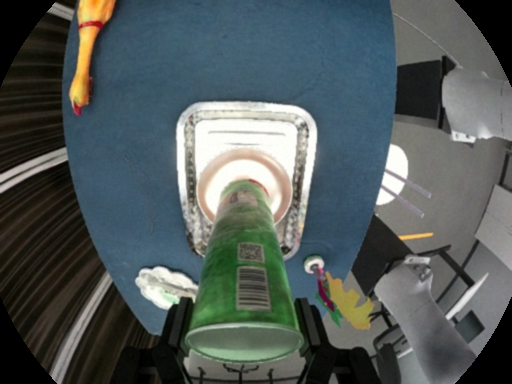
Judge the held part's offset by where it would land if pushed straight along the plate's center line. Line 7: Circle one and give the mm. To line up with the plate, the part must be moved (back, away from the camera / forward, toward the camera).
Forward, toward the camera, 7.6 mm
